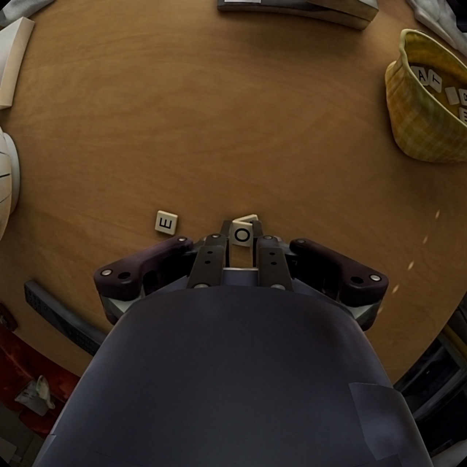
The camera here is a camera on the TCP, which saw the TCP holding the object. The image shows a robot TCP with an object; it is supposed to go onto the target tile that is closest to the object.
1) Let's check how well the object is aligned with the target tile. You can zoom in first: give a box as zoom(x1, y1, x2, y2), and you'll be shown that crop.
zoom(190, 180, 290, 280)
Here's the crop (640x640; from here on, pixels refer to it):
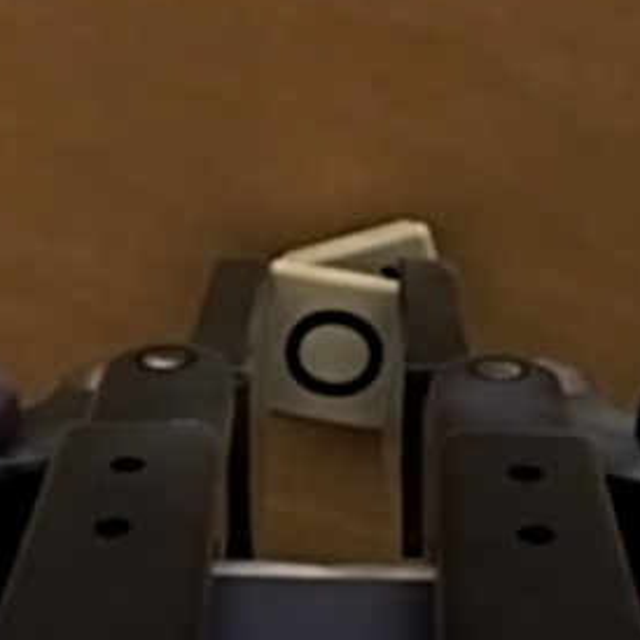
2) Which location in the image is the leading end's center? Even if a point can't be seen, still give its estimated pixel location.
(334, 344)
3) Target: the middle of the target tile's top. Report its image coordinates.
(376, 312)
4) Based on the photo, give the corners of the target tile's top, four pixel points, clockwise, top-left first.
(285, 264), (427, 225), (464, 359), (326, 396)
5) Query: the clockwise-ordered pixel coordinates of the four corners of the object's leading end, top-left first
(271, 255), (425, 283), (395, 429), (245, 402)
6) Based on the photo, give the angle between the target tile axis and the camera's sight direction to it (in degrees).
18.4°
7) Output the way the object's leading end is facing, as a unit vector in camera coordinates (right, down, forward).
[0.05, -0.27, 0.96]
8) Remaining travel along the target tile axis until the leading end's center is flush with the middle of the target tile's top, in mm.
13 mm
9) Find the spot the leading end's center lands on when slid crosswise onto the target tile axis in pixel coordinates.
(378, 346)
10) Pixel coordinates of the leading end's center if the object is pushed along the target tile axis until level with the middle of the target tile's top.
(335, 310)
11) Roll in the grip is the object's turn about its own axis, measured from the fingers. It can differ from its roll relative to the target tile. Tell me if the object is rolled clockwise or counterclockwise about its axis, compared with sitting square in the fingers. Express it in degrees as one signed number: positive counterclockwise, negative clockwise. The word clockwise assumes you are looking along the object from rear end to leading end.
-9.4
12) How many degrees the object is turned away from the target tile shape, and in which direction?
26.5° clockwise
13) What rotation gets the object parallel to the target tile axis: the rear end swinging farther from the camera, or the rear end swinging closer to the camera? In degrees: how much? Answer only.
Farther, 3.9°
